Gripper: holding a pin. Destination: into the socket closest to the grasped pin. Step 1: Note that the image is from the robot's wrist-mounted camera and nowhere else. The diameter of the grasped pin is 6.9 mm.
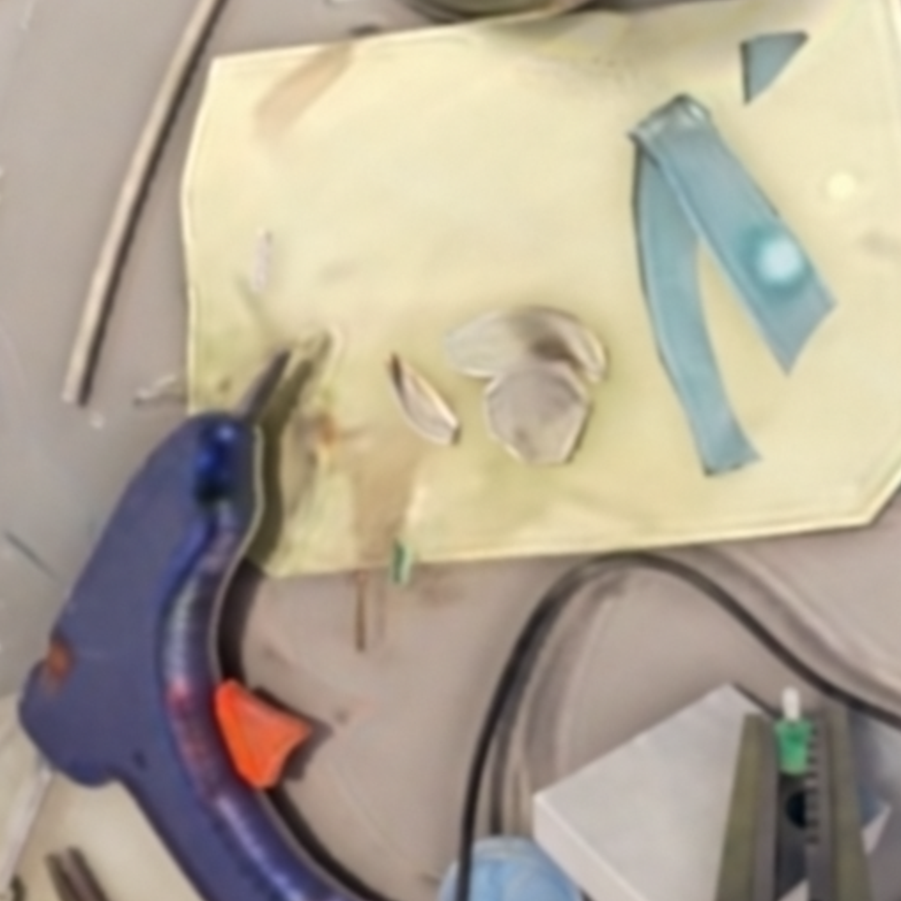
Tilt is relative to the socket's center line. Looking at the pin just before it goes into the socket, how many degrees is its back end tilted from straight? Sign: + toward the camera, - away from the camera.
-7°
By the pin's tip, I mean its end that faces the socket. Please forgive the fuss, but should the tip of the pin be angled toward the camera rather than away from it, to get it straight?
No
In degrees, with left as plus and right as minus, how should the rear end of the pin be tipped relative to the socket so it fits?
-16°
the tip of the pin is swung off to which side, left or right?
right
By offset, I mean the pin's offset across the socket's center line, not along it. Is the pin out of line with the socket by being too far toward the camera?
No
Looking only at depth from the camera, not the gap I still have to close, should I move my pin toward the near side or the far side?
Toward the near side.
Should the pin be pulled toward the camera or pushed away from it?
pulled
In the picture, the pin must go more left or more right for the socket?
More right
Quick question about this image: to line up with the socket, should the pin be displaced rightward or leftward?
It should be displaced rightward.
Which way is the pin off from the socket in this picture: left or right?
left
